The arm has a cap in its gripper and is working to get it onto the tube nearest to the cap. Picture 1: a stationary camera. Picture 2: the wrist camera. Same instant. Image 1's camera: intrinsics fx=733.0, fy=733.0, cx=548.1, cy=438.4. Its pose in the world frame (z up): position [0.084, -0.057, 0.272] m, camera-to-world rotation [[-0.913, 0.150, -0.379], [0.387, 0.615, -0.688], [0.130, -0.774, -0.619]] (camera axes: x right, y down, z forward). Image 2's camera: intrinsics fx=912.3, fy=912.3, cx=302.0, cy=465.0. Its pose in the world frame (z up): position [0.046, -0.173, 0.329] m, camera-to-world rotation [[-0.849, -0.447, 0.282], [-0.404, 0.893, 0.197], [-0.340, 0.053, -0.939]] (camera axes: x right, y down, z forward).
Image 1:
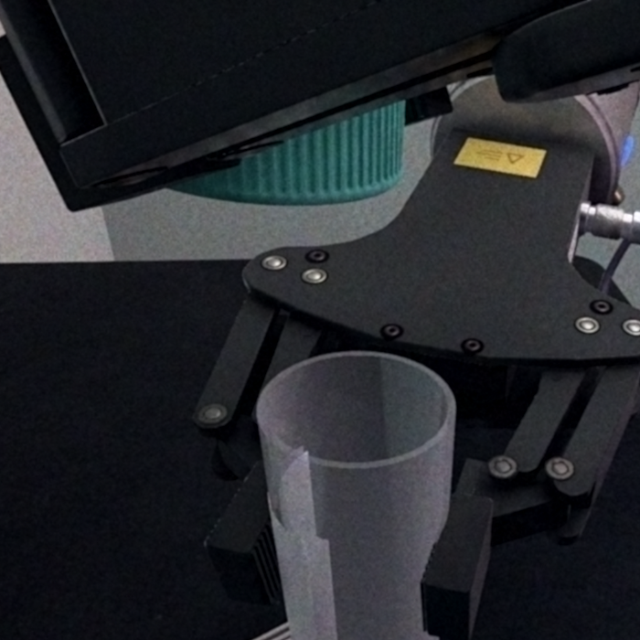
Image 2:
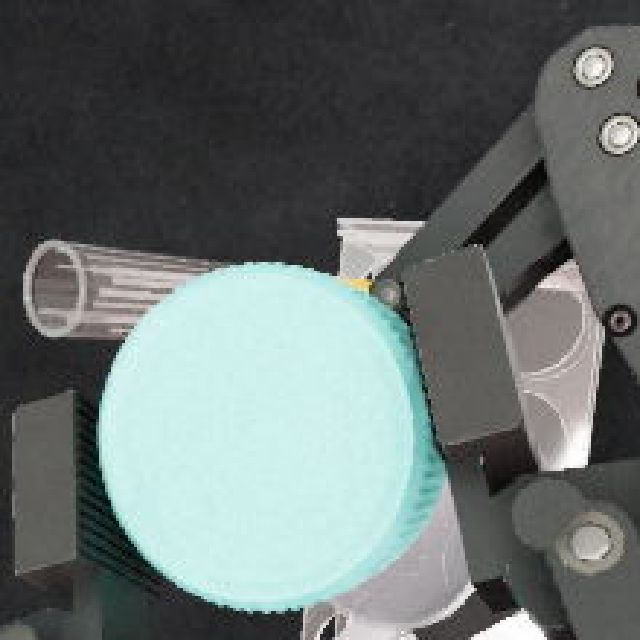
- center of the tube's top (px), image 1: (359, 403)
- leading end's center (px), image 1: (264, 158)
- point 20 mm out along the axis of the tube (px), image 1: (354, 278)
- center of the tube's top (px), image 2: (389, 531)
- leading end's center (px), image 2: (291, 437)
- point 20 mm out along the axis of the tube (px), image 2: (346, 552)
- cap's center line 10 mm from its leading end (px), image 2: (262, 438)
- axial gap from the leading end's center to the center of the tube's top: 31.4 mm
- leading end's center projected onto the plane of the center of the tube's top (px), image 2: (370, 431)
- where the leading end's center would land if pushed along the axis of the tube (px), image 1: (287, 367)
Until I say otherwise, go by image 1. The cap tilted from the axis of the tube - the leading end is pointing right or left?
left
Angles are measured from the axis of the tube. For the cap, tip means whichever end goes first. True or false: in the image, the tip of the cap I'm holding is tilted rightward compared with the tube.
False
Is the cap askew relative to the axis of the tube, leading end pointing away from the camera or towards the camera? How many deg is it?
towards, 3°
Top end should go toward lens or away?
toward
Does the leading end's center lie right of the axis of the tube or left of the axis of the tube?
left
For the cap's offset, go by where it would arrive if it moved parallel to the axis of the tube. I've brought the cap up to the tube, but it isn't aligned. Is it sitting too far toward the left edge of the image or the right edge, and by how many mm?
The left edge, 9.8 mm
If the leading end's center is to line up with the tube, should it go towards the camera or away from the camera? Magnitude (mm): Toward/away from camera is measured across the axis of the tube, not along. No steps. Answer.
towards, 10.2 mm
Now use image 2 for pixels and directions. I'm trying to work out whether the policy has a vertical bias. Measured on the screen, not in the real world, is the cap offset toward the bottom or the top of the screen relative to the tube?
Top
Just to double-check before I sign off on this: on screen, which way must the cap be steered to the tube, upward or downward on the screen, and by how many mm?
Downward, 14.2 mm
